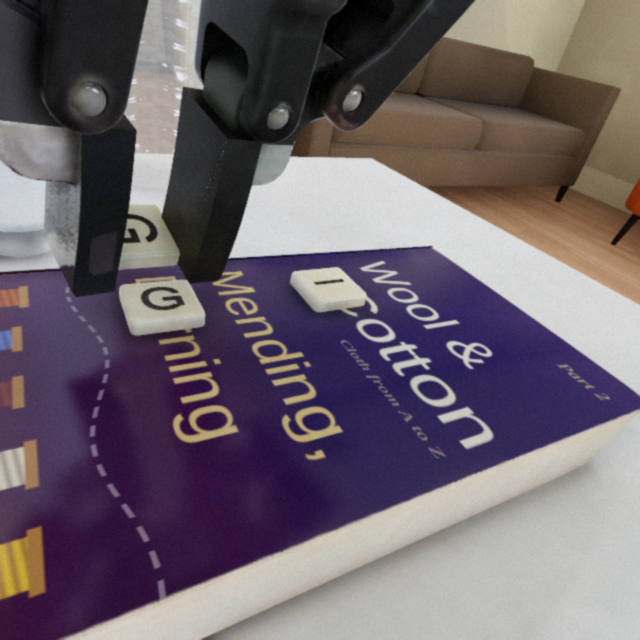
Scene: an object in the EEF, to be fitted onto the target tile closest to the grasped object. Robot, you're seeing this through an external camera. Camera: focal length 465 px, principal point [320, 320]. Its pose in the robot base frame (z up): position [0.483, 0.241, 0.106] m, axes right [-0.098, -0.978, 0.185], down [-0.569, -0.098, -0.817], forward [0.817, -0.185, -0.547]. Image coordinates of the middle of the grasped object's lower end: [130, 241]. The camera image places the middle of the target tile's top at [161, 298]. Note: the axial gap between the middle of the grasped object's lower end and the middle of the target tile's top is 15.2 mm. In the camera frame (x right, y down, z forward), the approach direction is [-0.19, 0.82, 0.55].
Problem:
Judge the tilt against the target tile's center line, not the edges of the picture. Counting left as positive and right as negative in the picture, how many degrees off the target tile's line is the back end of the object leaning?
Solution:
-10°
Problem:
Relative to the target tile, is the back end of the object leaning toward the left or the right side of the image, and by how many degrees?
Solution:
Toward the right side, 10 degrees
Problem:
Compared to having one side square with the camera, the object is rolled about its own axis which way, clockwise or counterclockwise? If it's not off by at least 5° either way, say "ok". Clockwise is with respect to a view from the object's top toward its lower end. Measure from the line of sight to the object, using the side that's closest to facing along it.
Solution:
Counterclockwise
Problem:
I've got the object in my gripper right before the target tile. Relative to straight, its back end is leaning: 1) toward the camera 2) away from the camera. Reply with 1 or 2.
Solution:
1
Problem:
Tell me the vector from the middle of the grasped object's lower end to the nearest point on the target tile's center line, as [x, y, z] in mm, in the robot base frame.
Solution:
[-1.5, -8.0, 0.0]
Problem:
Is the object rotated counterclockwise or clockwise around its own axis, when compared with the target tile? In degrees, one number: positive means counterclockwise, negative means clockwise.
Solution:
8
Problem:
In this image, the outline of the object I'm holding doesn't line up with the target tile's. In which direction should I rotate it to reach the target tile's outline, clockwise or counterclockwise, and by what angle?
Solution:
Clockwise, 8°.
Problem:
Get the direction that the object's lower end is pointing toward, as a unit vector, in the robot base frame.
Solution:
[0.23, 0.22, -0.95]
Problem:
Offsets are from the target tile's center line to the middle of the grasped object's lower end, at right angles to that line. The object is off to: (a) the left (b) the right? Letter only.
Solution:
a
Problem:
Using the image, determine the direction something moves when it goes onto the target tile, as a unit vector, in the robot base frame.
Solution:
[0.00, 0.00, -1.00]
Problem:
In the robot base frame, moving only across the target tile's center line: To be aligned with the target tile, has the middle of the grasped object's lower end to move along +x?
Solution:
No
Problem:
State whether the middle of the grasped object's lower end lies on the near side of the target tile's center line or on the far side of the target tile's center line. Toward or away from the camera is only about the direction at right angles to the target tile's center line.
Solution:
Far side
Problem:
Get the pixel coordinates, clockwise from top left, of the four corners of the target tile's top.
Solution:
[117, 283], [188, 277], [207, 313], [130, 323]
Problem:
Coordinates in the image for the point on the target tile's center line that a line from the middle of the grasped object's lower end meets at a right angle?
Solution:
[161, 247]
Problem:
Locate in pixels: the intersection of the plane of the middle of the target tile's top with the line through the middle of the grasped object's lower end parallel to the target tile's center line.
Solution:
[132, 292]
